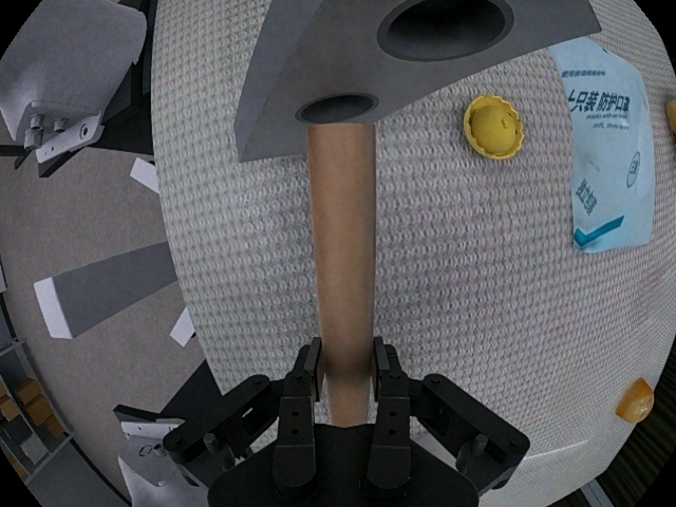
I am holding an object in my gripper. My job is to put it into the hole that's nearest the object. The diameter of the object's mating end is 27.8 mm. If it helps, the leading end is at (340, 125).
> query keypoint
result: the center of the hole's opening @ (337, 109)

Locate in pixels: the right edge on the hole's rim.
(373, 103)

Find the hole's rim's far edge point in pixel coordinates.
(339, 119)

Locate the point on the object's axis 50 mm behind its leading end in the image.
(344, 241)

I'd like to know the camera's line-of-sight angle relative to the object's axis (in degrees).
86°

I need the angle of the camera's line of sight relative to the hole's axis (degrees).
71°

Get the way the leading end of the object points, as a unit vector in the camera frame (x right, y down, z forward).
[-0.04, -0.92, -0.40]

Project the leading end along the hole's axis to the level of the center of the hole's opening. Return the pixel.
(338, 113)

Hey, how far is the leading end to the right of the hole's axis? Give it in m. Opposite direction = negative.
0.000

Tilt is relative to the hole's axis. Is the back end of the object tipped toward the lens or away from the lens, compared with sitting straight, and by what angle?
Away from the lens, 12°

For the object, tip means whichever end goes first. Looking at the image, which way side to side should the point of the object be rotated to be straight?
Left

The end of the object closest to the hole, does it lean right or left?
It leans right.

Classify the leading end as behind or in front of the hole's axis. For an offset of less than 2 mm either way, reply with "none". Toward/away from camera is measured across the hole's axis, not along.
behind

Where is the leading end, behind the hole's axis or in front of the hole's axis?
behind
